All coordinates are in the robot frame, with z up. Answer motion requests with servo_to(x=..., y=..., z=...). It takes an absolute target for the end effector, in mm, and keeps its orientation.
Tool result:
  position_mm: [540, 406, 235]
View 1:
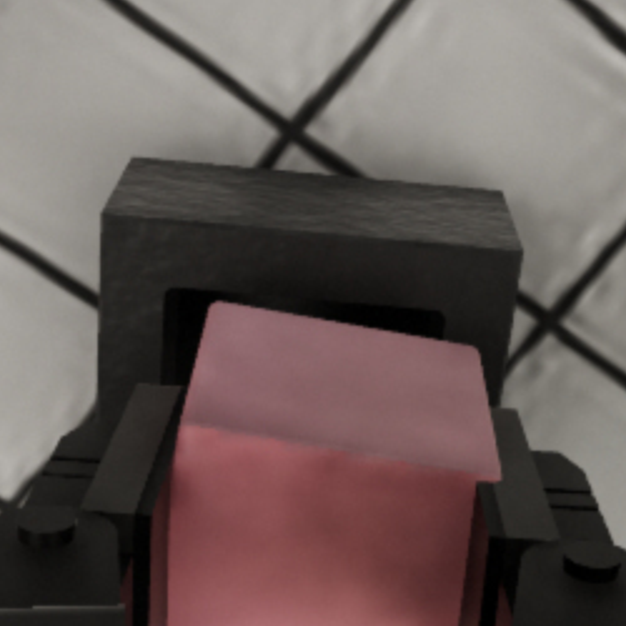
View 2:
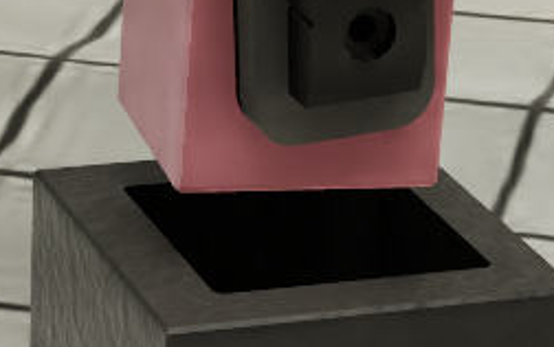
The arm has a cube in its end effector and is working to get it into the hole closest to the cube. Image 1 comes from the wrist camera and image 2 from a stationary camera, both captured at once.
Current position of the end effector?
[540, 406, 235]
